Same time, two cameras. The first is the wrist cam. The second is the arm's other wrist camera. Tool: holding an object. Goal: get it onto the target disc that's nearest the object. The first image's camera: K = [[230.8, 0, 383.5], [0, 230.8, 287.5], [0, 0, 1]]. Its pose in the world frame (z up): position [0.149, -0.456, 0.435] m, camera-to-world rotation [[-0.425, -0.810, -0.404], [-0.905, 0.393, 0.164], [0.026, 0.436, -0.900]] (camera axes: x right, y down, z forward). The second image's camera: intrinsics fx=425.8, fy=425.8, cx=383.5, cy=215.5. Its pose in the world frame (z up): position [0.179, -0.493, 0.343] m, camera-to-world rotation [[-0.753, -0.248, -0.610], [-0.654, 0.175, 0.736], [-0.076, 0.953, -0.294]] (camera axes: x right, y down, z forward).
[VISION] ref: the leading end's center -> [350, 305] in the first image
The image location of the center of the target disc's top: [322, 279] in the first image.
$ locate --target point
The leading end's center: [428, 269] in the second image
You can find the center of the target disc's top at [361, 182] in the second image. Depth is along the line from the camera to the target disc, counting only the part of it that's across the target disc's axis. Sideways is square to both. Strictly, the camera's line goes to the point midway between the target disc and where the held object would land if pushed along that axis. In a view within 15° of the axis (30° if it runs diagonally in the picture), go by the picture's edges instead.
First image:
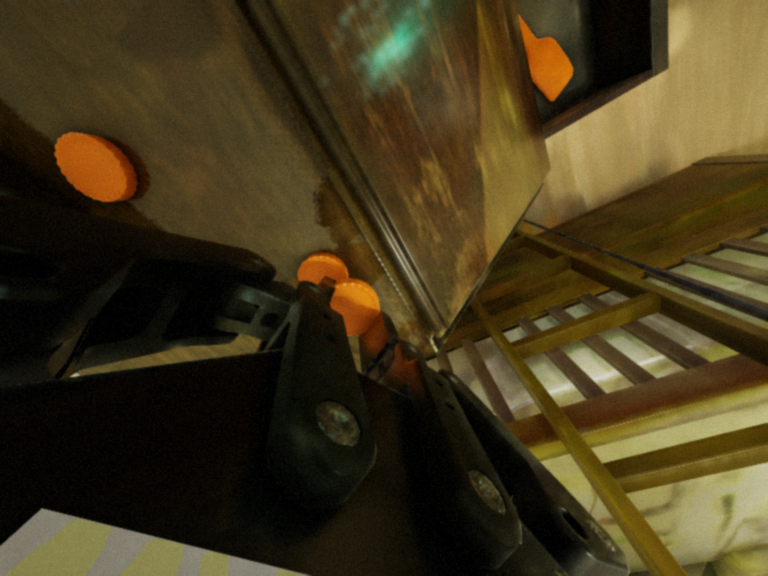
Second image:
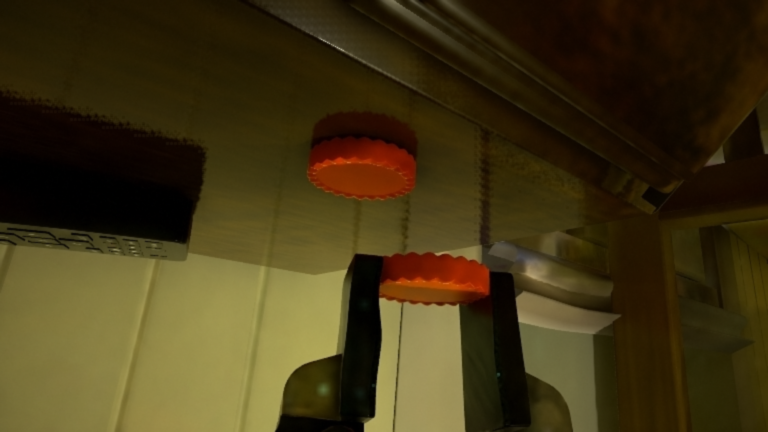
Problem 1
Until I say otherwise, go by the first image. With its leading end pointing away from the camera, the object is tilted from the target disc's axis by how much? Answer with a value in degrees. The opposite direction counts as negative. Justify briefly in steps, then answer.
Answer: Leading end at [350, 305]
10 mm back along its center line: [349, 313]
If it were straight, that would be at [348, 314]
The difference has a component of 1.3 px towards the camera
At about 1.64 px/mm, that's 1.3 / 1.64 = 0.8 mm
Its rear end leans asin(0.8 / 10) = 5° that way, so its leading end points away from the camera
=> +5
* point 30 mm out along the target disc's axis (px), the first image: [310, 302]
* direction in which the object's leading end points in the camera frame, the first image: [-0.06, -0.37, 0.93]
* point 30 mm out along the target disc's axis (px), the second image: [351, 283]
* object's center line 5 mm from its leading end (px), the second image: [427, 287]
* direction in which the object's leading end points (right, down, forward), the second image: [0.07, -0.93, 0.37]
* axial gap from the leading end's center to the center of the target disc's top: 25.0 mm
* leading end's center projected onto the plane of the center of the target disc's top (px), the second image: [432, 182]
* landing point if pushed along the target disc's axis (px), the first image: [354, 285]
